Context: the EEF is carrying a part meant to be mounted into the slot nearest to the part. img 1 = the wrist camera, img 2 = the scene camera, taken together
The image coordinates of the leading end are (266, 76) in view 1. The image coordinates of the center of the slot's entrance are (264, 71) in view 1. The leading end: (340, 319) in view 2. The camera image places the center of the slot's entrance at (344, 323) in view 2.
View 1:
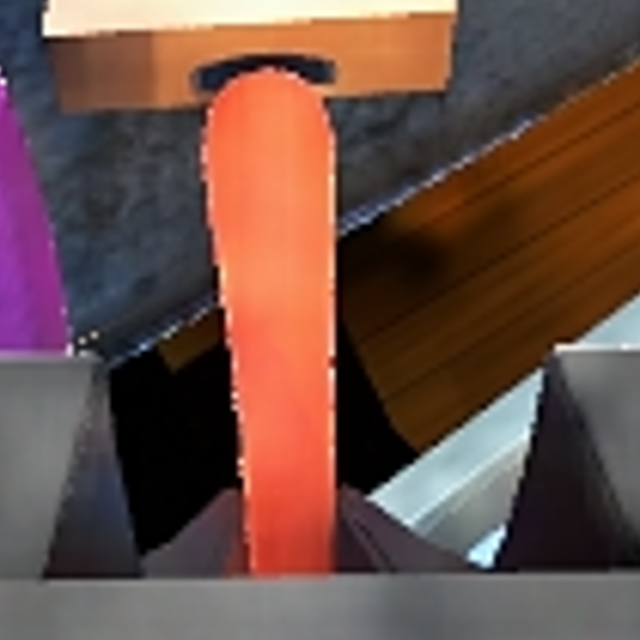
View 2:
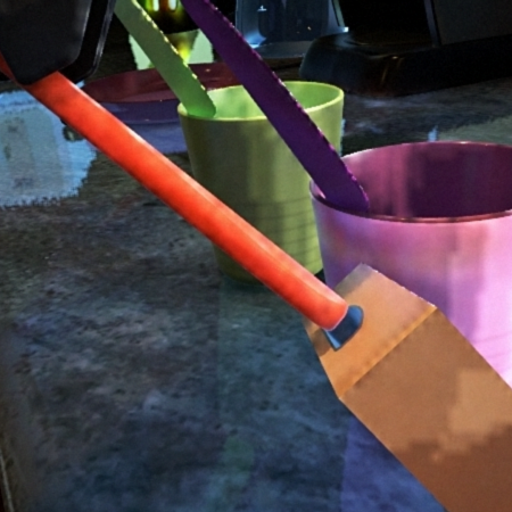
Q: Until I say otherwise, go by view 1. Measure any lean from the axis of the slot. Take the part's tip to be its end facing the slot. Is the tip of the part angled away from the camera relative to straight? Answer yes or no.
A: no

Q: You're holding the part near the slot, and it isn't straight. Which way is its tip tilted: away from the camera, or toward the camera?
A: toward

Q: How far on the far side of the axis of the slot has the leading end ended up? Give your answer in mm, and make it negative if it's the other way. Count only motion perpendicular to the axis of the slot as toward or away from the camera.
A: -0.1

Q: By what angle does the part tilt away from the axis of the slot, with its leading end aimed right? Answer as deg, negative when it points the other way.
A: +0.5

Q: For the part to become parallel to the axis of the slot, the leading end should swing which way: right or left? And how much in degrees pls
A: Left, 0.5 degrees

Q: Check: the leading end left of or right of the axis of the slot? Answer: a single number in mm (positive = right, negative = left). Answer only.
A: +0.2

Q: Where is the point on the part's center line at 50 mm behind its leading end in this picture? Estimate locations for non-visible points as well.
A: (285, 352)

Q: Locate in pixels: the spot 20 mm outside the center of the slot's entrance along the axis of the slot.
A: (271, 158)

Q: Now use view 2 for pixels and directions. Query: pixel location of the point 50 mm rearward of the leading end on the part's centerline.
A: (145, 163)

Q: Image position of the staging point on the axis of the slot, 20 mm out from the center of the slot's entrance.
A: (277, 253)

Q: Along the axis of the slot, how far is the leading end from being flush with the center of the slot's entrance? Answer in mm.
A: 1.3 mm

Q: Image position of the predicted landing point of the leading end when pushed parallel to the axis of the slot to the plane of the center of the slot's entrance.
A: (344, 323)

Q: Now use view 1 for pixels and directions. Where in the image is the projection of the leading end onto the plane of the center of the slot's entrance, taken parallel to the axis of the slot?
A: (265, 71)

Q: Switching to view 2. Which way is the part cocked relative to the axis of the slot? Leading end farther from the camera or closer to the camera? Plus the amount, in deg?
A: Closer, 0.4 degrees
